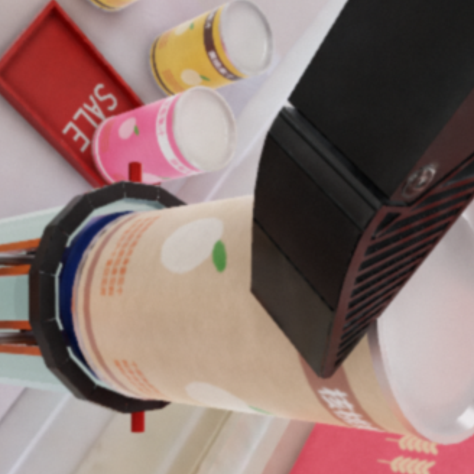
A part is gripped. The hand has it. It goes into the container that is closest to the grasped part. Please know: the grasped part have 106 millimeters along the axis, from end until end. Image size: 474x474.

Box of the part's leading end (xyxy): [72, 211, 220, 399]
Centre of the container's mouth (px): (142, 296)
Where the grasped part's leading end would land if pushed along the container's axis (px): (135, 305)
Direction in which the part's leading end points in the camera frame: [-0.70, 0.01, 0.72]
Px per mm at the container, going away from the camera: 2.4
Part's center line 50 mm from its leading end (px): (266, 304)
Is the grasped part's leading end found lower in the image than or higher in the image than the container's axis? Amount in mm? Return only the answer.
Lower, 2.8 mm
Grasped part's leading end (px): (152, 305)
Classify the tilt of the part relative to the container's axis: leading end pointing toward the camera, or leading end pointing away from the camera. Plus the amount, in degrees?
Toward, 1 degree
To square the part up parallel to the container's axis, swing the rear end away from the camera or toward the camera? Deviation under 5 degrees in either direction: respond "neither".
neither
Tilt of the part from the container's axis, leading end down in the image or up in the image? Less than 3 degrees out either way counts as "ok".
ok
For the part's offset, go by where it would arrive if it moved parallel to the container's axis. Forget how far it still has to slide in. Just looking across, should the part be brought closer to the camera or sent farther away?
farther away
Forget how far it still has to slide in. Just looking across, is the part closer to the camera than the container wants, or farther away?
closer
